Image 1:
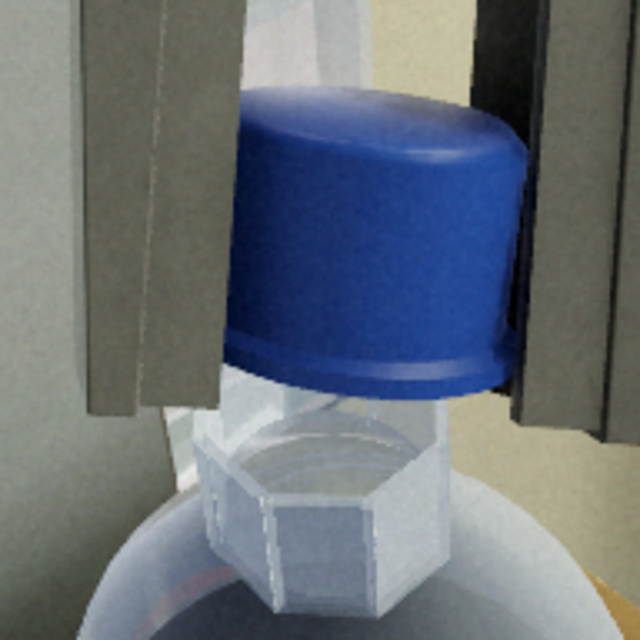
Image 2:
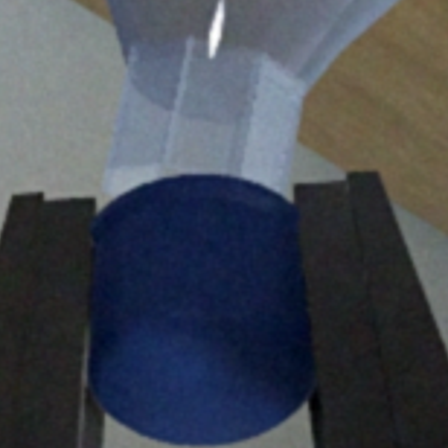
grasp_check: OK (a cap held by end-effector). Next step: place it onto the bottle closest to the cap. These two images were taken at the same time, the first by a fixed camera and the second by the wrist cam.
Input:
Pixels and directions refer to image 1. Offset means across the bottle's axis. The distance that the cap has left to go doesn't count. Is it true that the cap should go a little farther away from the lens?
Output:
No
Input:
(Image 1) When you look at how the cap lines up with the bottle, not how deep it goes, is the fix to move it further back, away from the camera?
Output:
No
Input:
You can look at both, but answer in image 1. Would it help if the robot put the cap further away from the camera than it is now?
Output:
No
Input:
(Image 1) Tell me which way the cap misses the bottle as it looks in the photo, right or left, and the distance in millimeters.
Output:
Right, 2.9 millimeters
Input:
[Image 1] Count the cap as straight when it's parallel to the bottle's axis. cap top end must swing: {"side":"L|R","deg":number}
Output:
{"side":"L","deg":10.0}
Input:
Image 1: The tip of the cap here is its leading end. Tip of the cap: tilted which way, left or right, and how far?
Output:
10.0° to the left
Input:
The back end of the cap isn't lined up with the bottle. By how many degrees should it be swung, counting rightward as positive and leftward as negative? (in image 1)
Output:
-10.0°
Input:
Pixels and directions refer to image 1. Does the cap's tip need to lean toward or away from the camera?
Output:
It needs to lean away from the camera.
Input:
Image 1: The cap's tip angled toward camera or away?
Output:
toward
